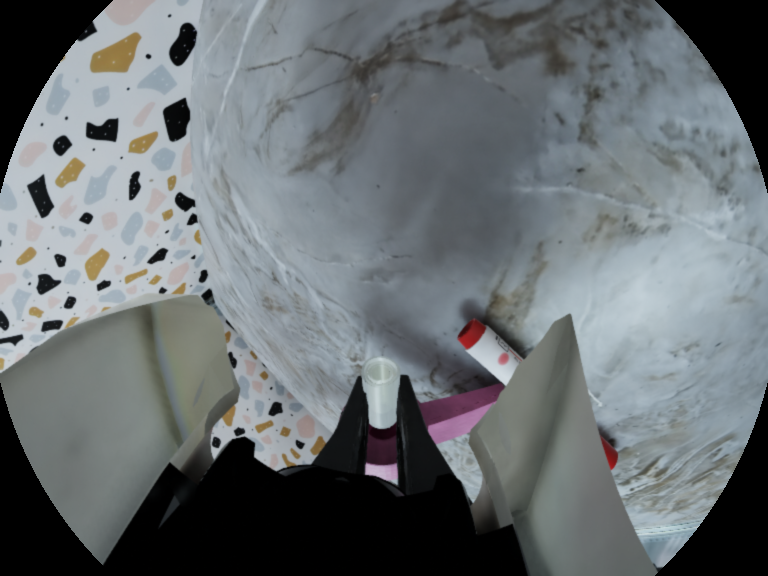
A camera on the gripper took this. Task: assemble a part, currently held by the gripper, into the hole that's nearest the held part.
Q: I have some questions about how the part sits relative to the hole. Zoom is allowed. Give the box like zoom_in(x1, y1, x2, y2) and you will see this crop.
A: zoom_in(310, 360, 440, 490)
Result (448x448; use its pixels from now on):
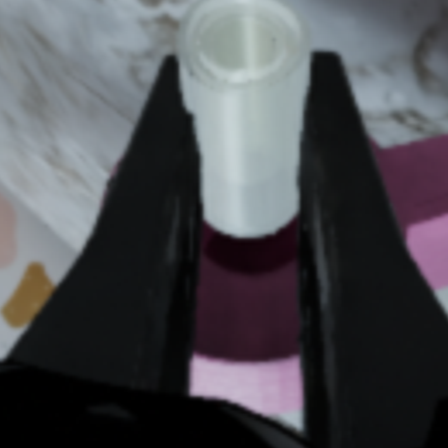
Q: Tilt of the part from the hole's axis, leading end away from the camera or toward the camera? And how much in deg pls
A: Toward, 5°
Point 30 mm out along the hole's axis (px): (243, 133)
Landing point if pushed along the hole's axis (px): (252, 227)
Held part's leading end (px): (248, 189)
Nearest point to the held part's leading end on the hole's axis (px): (248, 180)
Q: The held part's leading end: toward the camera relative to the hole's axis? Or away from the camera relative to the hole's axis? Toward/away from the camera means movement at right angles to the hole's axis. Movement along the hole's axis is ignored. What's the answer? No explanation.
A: Toward
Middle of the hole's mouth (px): (252, 218)
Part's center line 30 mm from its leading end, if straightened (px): (238, 86)
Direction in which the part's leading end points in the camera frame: [0.01, 0.82, 0.58]
